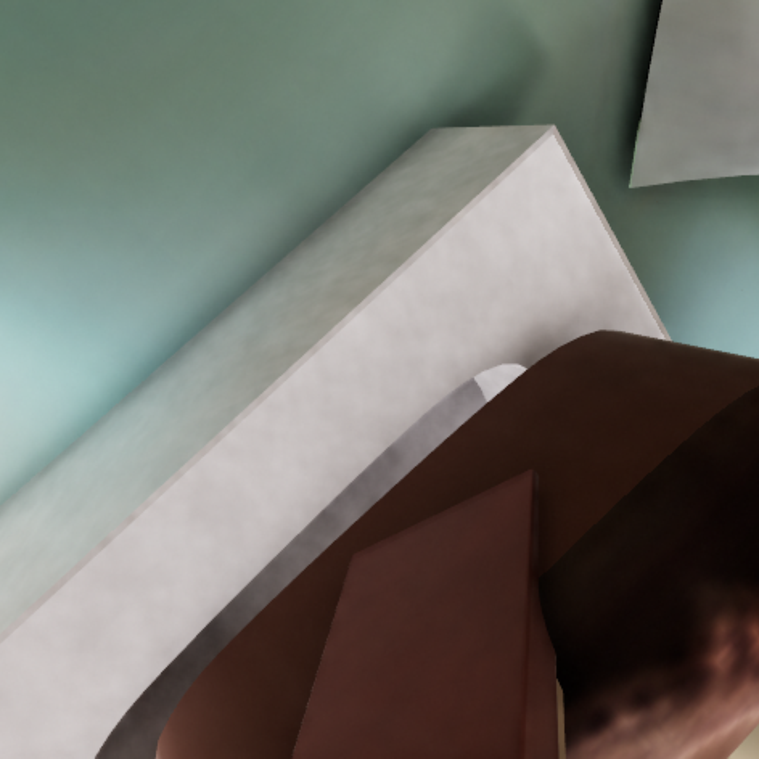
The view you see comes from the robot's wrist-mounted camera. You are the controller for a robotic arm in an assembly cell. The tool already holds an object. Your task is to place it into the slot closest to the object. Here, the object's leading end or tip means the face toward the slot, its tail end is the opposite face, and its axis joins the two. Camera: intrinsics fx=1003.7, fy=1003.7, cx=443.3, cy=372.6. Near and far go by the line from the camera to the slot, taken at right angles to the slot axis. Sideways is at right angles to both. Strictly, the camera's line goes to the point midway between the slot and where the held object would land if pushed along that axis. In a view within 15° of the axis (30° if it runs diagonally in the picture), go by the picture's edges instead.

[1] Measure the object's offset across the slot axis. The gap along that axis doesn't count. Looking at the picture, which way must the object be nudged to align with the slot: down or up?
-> Down
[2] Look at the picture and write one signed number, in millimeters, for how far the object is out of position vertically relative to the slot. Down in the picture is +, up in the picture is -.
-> -9.3 mm
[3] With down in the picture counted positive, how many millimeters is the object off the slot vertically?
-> -9.3 mm
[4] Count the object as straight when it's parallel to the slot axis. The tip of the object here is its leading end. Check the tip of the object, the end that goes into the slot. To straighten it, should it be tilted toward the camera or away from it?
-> Toward the camera
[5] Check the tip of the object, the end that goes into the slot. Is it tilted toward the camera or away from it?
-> Away from it
